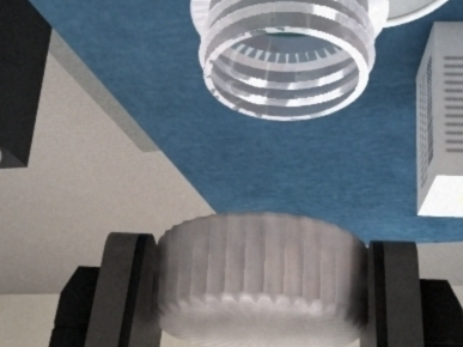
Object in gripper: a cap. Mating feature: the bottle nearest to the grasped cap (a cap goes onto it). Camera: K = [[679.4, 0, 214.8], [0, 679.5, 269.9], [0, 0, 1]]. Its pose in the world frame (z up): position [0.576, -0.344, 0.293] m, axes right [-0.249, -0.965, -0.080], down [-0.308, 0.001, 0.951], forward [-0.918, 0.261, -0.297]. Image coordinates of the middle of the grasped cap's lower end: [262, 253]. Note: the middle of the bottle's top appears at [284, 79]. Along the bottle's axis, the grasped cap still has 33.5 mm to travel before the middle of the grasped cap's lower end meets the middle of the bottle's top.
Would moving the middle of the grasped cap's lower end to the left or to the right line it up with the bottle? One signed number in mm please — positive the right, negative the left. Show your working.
Leading end at [262, 253], bottle at [284, 79]
Gap along the axis ≈ 33.5 mm
Pushed straight on, it lands at [272, 86]
Its miss has a component of 11.6 px to the left
Scale that way ≈ 5.37 px/mm
Offset = 11.6 / 5.37 = 2.2 mm
So: +2.2

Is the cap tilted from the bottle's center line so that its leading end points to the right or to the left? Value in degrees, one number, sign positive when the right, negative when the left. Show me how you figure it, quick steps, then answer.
Leading end at [262, 253]
10 mm back along its center line: [259, 309]
If it were straight, that would be at [258, 309]
The difference has a component of 0.7 px to the right
At about 5.91 px/mm, that's 0.7 / 5.91 = 0.1 mm
Its tail end leans asin(0.1 / 10) = 1° that way, so its leading end points to the left
So: -1

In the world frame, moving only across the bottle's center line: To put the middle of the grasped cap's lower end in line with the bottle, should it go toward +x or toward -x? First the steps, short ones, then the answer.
Move to the right ≈ 2.2 mm, along [-0.20, -0.98, 0.00]
Move further from the camera ≈ -2.4 mm, along [-0.98, 0.20, 0.00]
x: 2.2 × -0.2 + -2.4 × -0.98 = 1.9 mm
So: +x

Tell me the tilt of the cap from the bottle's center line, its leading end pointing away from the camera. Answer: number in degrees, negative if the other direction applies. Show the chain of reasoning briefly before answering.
Leading end at [262, 253]
10 mm back along its center line: [259, 309]
If it were straight, that would be at [258, 309]
The difference has a component of 0.4 px nearer to the camera
At about 1.46 px/mm, that's 0.4 / 1.46 = 0.3 mm
Its tail end leans asin(0.3 / 10) = 2° that way, so its leading end points further from the camera
So: +2

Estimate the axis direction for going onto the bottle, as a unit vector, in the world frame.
[0.00, 0.00, -1.00]

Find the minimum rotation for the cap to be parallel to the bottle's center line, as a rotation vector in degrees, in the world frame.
[-1, -1, 0]

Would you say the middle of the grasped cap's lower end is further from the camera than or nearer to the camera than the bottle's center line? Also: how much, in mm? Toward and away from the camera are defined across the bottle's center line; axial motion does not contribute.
further, 2.4 mm

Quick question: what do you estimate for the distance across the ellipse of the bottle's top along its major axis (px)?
164 px

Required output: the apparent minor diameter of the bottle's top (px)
94 px

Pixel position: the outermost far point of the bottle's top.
[281, 121]

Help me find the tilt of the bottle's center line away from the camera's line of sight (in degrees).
57 degrees

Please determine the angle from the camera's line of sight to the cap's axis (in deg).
70 degrees
